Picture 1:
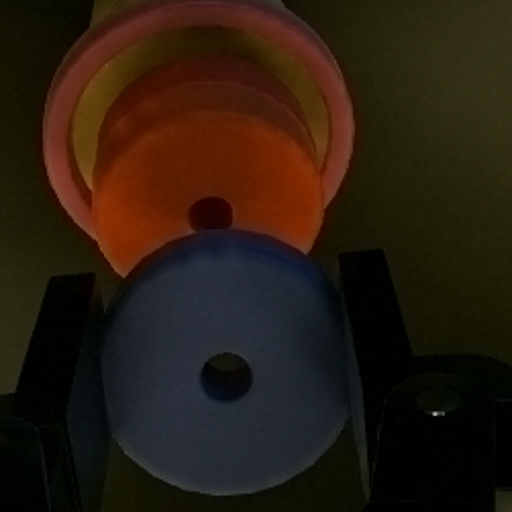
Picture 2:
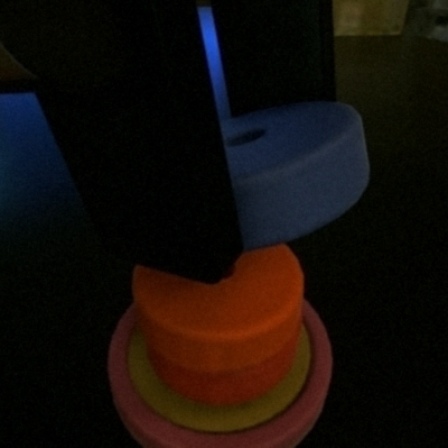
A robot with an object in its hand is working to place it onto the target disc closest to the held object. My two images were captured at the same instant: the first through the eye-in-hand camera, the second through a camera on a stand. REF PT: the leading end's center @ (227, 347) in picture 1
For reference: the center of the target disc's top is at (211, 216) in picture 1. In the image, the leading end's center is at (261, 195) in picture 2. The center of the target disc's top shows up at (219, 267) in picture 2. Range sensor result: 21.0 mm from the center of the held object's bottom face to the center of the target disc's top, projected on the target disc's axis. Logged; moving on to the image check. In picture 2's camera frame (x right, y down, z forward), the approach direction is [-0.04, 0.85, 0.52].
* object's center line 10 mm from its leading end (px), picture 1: (226, 374)
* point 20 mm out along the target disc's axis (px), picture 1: (223, 295)
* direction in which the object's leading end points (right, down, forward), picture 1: [-0.05, -0.23, 0.97]
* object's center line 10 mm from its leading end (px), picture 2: (246, 142)
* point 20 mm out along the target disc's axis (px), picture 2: (220, 186)
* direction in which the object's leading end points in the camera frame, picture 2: [0.29, 0.86, 0.41]
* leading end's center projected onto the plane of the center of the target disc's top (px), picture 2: (254, 283)
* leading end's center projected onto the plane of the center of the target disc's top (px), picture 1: (214, 261)
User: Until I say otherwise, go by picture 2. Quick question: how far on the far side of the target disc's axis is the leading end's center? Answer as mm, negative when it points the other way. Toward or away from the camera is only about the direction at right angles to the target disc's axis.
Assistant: -4.5
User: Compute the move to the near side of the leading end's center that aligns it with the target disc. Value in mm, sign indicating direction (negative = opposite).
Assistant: -4.5
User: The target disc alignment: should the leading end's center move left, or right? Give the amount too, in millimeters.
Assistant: left, 7.6 mm
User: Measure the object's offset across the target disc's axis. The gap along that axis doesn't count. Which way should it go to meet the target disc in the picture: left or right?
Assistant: Left
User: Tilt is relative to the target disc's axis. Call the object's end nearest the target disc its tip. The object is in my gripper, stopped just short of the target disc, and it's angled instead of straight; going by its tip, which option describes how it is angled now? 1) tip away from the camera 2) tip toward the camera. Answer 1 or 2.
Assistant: 2
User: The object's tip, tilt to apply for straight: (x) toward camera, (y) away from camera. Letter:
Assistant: y
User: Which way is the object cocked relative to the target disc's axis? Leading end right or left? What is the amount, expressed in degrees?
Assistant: right, 19 degrees
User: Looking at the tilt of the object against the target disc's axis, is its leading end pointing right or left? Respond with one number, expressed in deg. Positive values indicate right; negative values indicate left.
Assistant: 19
